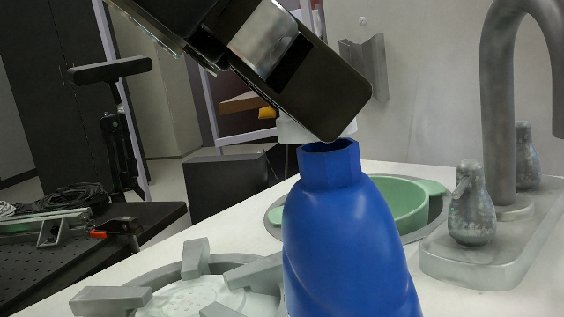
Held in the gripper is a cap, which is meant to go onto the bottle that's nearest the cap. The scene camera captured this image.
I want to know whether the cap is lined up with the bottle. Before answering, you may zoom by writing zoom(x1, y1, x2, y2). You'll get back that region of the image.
zoom(230, 80, 390, 240)
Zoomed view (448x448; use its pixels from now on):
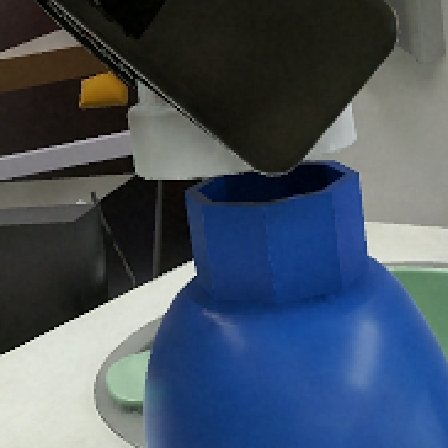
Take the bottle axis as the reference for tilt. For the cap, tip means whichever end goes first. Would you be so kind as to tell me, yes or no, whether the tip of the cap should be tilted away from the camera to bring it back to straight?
Yes
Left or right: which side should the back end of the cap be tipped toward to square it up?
Right
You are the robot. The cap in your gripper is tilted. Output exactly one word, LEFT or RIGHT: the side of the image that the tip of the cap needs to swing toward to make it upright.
LEFT
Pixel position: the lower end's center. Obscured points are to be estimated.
(246, 158)
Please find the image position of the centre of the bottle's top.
(270, 181)
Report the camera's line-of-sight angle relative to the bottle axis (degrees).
76°
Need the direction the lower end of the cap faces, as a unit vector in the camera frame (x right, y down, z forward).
[0.17, 0.97, 0.15]
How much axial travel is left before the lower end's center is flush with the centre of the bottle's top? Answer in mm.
3 mm
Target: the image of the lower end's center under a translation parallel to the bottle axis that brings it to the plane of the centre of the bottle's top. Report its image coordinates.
(249, 185)
